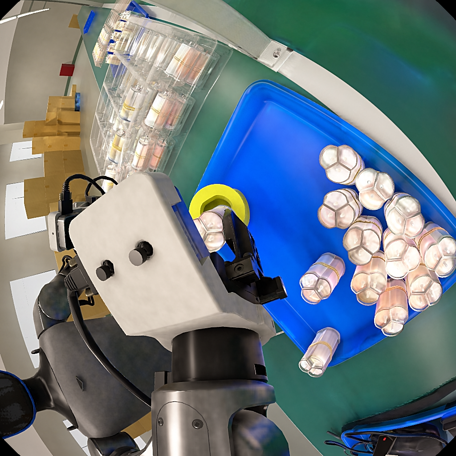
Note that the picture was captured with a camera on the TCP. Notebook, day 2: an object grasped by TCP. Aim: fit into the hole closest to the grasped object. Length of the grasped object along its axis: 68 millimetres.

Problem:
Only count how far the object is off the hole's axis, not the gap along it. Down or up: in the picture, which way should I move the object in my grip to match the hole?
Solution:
up

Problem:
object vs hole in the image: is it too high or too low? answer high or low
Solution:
low

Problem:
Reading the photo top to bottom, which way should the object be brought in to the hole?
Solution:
Toward the top

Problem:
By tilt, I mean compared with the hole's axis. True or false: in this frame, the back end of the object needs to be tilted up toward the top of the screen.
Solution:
True

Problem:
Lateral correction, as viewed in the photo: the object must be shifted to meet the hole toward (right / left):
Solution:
Left

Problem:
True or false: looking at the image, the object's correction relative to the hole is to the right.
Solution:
False

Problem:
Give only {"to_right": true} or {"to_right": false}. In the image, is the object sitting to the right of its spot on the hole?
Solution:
{"to_right": true}

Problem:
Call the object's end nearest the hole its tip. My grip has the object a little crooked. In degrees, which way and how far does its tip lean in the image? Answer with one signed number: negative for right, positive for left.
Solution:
-10°

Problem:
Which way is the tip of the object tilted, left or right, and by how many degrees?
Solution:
Right, 10 degrees
